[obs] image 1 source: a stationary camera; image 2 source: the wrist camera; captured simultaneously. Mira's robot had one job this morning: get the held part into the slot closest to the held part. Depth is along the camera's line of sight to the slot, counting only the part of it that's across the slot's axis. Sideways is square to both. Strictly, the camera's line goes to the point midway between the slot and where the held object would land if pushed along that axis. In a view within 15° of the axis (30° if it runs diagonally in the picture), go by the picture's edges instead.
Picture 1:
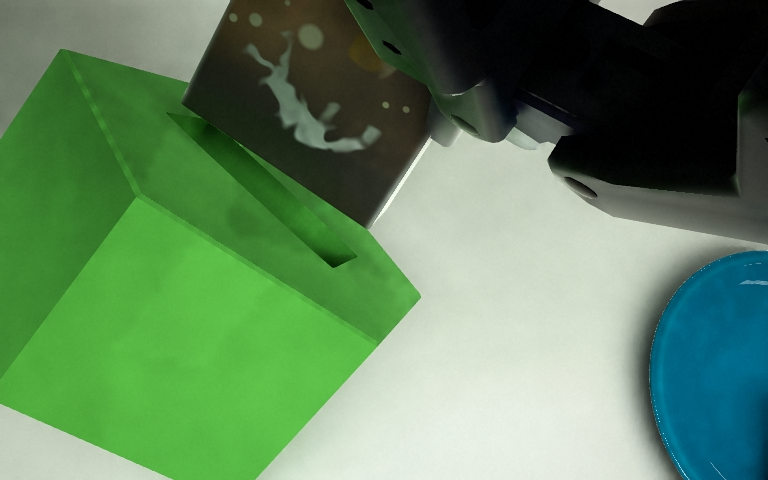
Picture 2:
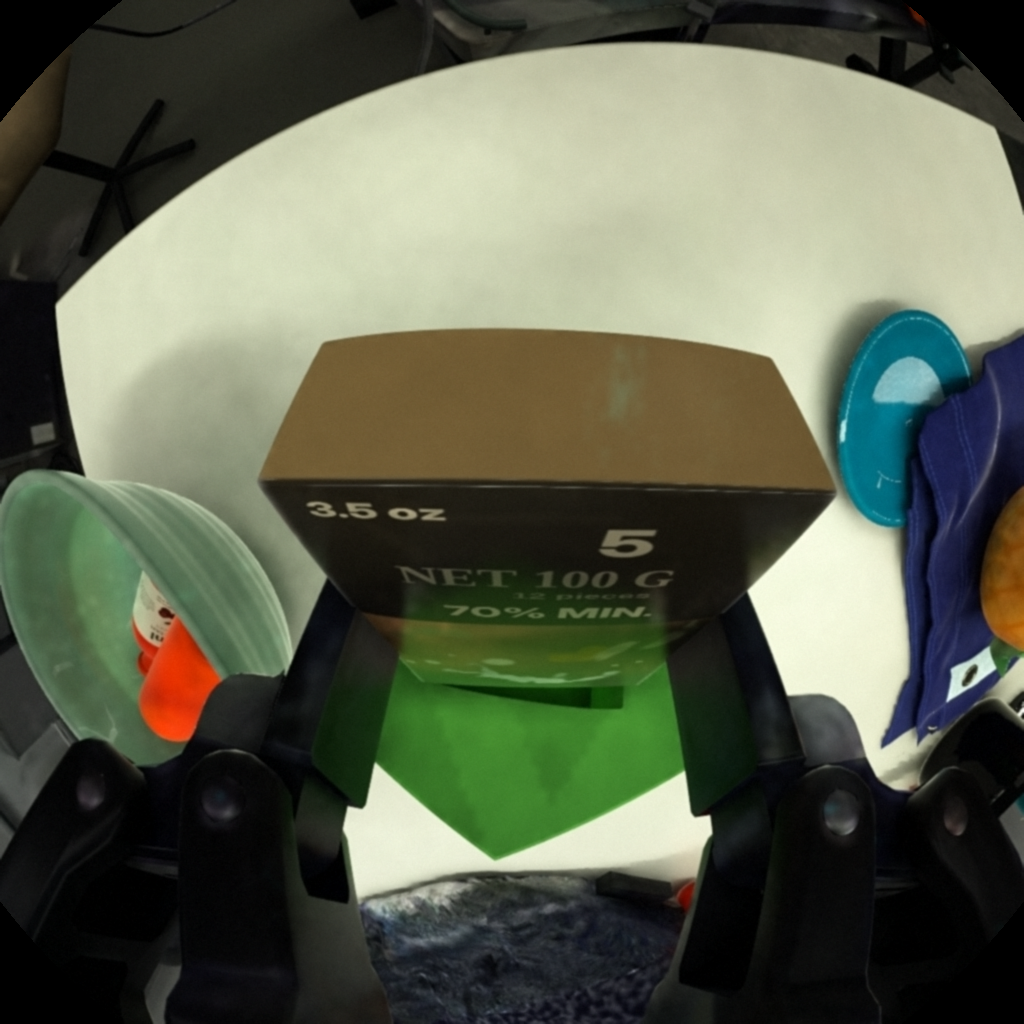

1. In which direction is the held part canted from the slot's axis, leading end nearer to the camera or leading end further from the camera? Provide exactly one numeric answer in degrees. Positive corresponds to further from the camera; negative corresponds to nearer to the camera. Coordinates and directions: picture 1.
4
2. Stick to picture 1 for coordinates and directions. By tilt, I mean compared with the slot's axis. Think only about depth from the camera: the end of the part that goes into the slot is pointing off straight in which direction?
Away from the camera
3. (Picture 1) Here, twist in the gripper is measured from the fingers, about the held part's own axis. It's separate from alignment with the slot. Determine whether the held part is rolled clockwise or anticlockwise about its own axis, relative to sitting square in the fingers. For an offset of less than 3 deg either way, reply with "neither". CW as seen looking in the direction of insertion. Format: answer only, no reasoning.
neither
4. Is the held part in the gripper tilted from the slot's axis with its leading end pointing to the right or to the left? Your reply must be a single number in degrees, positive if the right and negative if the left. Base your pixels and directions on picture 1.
8
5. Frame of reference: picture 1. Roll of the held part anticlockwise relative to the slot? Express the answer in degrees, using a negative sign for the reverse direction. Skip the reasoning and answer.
7
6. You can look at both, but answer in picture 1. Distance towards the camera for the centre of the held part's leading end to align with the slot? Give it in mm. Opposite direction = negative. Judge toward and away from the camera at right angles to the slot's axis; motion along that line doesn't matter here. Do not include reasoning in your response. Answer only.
-0.1
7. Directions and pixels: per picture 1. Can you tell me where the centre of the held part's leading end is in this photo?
(288, 160)
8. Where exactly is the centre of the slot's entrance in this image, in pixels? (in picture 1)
(266, 187)
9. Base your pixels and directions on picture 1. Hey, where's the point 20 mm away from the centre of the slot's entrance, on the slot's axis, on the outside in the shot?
(320, 120)
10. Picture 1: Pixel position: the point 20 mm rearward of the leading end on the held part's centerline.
(332, 85)
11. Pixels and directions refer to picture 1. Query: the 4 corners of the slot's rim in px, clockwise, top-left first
(162, 111), (212, 120), (359, 255), (331, 269)
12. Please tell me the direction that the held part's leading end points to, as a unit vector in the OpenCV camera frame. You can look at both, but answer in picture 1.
[-0.53, 0.79, 0.31]
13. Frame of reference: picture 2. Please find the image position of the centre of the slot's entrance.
(526, 656)
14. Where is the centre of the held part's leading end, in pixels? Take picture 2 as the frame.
(531, 644)
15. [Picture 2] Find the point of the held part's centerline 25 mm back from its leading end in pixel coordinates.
(536, 606)
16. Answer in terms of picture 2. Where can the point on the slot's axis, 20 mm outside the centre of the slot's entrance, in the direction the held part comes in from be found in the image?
(540, 624)
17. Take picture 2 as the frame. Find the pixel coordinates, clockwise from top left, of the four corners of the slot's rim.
(434, 596), (625, 630), (622, 713), (413, 679)
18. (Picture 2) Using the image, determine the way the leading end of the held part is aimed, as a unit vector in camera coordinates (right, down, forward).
[0.01, 0.55, 0.84]
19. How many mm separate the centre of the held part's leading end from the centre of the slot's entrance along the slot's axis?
8.2 mm
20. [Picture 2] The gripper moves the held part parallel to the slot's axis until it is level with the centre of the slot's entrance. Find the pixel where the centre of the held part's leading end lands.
(526, 656)
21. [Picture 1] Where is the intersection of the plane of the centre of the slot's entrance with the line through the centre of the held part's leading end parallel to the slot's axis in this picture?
(266, 187)
